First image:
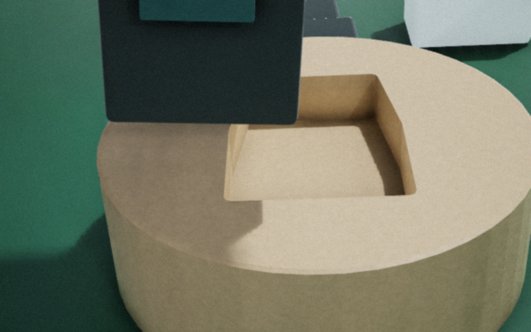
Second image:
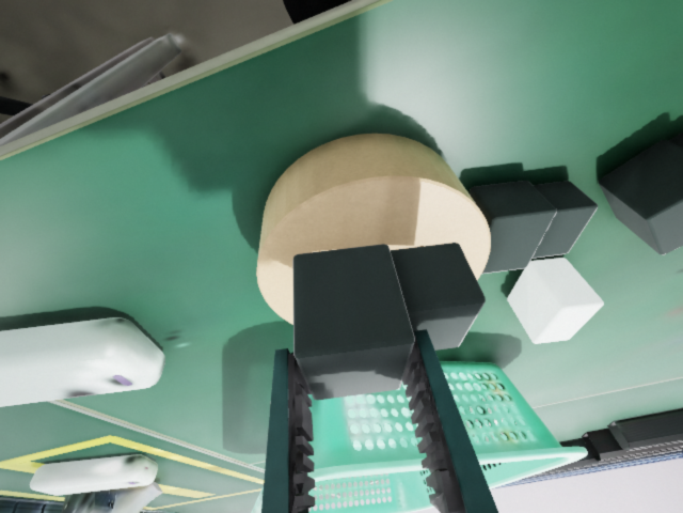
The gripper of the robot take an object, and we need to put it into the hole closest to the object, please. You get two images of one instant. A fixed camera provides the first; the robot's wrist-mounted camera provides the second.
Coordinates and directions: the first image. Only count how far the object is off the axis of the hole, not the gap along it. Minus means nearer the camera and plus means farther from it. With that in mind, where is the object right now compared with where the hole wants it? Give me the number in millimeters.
-4.3 mm
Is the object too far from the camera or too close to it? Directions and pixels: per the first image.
Too close to the camera, by 4.3 mm.
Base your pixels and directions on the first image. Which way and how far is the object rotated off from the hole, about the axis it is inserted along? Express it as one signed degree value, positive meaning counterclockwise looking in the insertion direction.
+2°
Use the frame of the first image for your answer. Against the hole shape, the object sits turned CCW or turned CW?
CCW
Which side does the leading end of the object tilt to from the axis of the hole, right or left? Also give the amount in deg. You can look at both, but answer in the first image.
Left, 5 deg
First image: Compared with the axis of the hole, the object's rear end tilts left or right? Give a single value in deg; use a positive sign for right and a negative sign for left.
5
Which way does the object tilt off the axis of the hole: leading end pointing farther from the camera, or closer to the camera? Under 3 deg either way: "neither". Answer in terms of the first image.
neither
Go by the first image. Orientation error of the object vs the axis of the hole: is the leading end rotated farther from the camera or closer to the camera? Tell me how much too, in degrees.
0 deg
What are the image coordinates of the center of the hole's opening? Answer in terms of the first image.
(315, 130)
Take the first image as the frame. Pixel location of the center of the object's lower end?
(205, 66)
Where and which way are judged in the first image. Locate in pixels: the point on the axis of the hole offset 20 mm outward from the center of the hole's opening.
(314, 68)
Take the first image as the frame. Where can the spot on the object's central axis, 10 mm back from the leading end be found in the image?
(205, 31)
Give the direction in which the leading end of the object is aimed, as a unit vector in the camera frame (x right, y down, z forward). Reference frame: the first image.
[-0.03, 0.83, 0.55]
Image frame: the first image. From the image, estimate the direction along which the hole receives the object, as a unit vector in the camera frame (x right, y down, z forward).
[0.05, 0.83, 0.55]
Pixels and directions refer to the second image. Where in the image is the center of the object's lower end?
(375, 279)
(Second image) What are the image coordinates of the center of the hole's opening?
(374, 278)
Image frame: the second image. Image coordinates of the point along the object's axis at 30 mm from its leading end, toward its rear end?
(391, 348)
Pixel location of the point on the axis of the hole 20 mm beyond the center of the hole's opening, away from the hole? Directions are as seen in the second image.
(381, 309)
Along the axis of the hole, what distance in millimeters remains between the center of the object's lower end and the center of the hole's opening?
24.8 mm
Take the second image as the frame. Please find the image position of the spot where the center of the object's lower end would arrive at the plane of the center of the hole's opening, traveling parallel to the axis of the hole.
(366, 240)
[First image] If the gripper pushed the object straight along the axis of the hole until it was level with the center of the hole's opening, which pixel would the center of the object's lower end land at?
(212, 144)
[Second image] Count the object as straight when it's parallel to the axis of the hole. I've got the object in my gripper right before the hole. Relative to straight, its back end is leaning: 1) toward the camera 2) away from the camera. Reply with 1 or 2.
2
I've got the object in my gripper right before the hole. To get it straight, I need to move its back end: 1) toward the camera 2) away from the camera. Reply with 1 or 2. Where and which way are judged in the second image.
1
